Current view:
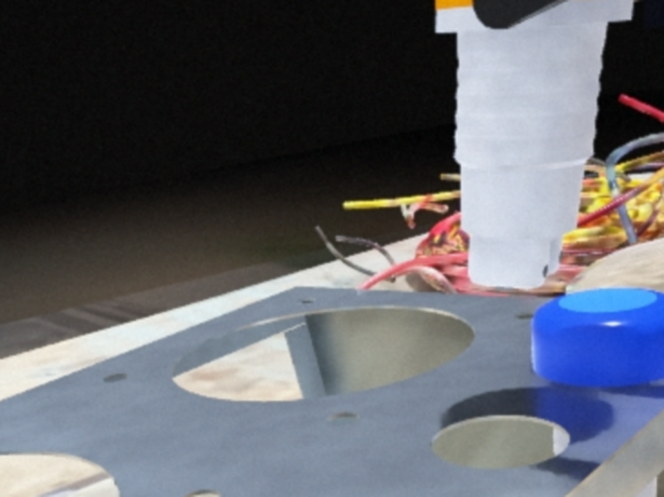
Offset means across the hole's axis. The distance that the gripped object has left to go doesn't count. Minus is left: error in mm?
3.7 mm
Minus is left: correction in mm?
-3.7 mm
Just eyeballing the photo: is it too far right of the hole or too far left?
It's too far right.
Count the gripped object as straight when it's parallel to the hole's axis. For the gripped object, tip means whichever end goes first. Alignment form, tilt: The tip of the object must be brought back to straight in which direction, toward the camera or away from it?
The tip must be brought back 2° toward the camera.
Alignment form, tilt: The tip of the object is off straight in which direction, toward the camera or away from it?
The tip is off straight by 2° away from the camera.
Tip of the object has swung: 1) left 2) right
1
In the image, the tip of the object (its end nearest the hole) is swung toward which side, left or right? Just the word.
left
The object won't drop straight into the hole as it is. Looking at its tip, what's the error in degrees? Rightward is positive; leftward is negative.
-6°
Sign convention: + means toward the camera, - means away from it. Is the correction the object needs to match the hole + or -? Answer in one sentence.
The correction is +.
